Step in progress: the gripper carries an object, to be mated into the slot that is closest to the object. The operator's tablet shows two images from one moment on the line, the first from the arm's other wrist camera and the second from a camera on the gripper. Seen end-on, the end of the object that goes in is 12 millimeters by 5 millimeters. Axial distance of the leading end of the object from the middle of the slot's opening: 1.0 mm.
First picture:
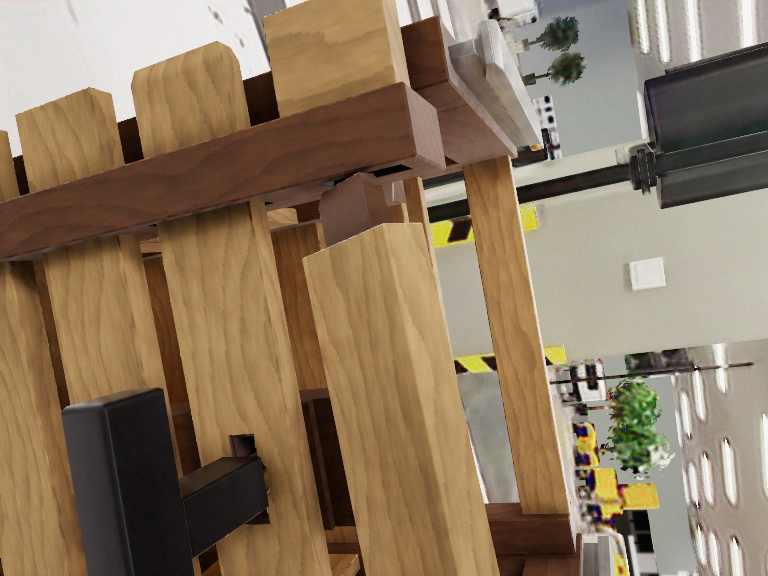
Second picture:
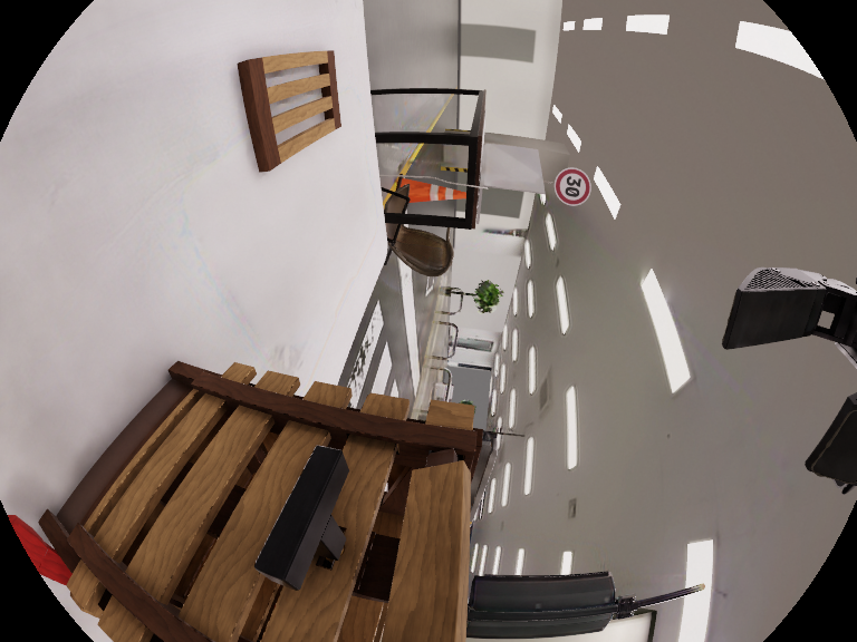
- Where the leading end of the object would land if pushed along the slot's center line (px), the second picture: (443, 451)
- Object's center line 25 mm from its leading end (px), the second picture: (438, 501)
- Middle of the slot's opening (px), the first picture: (365, 176)
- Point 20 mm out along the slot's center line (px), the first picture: (384, 289)
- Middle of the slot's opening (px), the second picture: (446, 457)
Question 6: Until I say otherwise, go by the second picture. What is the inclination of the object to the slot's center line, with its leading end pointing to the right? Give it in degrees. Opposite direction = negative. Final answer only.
-4
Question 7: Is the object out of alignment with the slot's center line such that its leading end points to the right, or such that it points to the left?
Left
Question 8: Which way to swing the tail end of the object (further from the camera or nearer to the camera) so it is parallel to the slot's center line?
Further
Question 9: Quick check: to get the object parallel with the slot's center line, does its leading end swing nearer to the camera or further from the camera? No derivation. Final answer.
Nearer
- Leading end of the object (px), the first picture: (346, 182)
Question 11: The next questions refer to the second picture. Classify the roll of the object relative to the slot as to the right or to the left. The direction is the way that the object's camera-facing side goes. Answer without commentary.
Left
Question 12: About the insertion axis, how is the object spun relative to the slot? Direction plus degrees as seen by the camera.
CCW 26°
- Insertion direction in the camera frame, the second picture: [0.17, -0.50, 0.85]
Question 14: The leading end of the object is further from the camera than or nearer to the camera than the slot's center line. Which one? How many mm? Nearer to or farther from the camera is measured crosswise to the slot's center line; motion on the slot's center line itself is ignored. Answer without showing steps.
Nearer, 4.4 mm
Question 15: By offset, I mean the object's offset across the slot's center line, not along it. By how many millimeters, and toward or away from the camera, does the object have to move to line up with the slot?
4.4 mm away from the camera.
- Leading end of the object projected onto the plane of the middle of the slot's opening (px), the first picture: (345, 176)
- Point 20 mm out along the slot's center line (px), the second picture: (439, 496)
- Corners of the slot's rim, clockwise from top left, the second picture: (430, 451), (463, 456), (462, 463), (429, 458)
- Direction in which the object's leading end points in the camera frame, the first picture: [-0.21, -0.97, 0.09]
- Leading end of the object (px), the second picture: (442, 452)
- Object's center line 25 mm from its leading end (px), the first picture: (377, 327)
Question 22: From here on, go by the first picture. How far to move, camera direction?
3.4 mm away from the camera.
